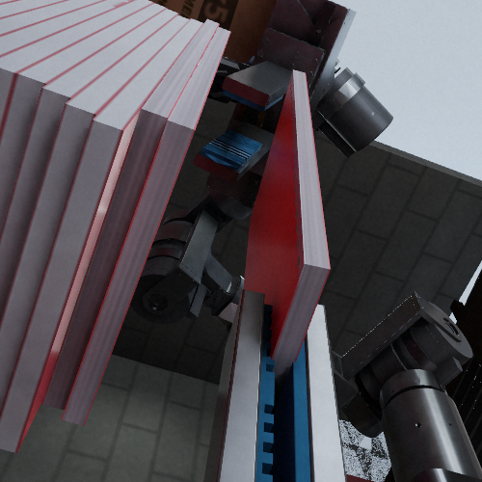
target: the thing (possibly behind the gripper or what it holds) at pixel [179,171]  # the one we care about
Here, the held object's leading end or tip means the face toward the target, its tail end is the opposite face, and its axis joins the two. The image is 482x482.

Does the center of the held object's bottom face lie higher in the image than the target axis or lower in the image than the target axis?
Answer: Lower

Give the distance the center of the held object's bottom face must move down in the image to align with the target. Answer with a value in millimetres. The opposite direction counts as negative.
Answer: -10

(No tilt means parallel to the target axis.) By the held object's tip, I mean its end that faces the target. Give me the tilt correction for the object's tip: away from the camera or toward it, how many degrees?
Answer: Toward the camera, 3.9°

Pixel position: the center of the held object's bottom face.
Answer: (266, 232)

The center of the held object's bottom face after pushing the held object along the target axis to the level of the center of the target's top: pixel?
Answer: (168, 200)

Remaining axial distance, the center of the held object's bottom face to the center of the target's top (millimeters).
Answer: 36 mm

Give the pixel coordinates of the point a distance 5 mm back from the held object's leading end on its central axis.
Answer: (280, 235)

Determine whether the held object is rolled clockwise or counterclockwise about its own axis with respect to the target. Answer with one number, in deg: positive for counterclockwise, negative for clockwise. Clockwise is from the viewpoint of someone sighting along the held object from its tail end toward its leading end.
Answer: 6.0

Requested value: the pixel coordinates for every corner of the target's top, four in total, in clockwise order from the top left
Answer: (231, 30), (195, 128), (83, 428), (172, 189)

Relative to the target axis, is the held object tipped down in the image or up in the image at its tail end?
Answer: Up

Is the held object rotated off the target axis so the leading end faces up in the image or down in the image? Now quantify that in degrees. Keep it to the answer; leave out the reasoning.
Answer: 6.1° down

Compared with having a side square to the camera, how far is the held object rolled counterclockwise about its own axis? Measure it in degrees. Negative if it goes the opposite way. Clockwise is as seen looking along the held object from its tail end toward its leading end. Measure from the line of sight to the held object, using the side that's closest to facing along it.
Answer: 35.4

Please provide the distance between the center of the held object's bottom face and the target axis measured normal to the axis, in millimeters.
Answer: 11
